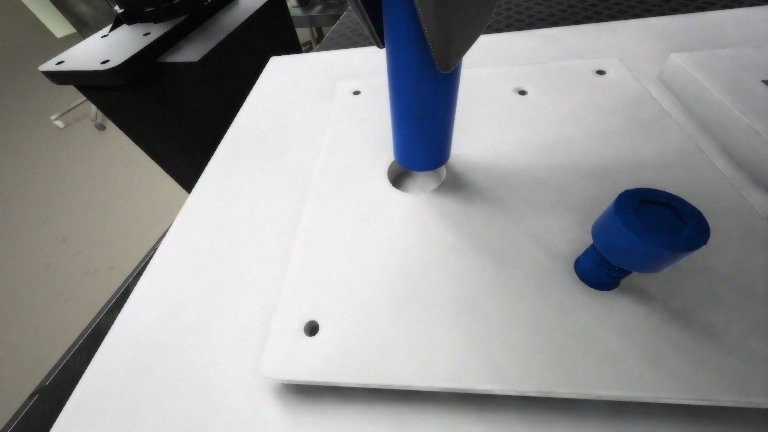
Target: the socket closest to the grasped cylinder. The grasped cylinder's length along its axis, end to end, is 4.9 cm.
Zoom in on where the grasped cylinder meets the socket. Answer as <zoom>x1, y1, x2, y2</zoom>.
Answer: <zoom>310, 20, 520, 230</zoom>
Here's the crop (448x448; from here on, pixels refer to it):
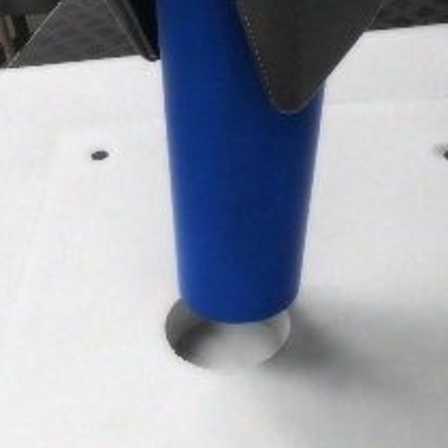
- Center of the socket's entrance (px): x=226, y=322
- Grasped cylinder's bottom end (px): x=238, y=285
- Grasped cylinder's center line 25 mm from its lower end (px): x=243, y=83
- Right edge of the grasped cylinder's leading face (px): x=299, y=283
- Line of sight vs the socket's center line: 44°
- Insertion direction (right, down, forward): [0.12, 0.58, 0.81]
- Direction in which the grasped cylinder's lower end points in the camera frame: [0.09, 0.61, 0.78]
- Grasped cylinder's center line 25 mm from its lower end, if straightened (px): x=236, y=89
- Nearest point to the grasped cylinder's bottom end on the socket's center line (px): x=225, y=291
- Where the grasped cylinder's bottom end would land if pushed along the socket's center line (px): x=238, y=316

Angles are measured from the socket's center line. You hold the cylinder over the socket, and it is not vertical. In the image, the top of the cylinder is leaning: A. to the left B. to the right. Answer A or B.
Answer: B

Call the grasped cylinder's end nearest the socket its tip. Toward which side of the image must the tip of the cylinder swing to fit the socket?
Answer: Right

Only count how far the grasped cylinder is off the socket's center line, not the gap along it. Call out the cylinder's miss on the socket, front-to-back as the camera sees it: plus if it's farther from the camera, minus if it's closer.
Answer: +1.1 mm

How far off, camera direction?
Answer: 1.1 mm too far from the camera.

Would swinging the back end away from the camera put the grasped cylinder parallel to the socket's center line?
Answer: No

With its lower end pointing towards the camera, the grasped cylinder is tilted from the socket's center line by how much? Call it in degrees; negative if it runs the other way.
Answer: +3
